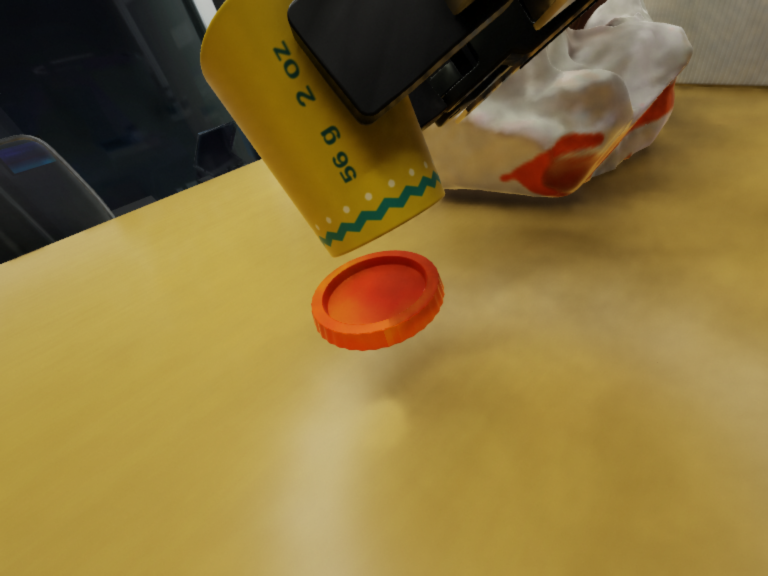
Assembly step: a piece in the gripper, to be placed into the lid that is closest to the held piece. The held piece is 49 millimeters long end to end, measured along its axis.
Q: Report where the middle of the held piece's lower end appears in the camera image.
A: (387, 226)

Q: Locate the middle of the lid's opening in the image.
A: (373, 285)

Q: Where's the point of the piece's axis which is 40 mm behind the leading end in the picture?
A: (308, 78)

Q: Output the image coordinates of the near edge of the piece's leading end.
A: (387, 233)

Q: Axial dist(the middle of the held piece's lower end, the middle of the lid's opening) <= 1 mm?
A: no

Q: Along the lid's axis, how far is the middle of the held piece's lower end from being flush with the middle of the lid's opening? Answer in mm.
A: 28.1 mm

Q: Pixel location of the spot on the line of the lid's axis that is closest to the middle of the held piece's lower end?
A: (350, 215)

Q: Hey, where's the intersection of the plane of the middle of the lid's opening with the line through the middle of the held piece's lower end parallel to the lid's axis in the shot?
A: (407, 303)

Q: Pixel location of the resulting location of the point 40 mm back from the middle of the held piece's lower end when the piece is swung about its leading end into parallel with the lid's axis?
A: (340, 43)

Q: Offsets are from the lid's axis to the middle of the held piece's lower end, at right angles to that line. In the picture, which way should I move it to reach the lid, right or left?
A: left

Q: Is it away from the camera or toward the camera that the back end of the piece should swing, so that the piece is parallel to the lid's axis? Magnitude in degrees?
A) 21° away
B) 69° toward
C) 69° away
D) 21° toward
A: D

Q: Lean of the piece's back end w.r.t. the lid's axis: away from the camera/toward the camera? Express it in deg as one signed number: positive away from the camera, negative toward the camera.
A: 21

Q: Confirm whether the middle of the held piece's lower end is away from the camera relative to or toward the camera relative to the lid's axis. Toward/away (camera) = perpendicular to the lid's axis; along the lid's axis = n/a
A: toward
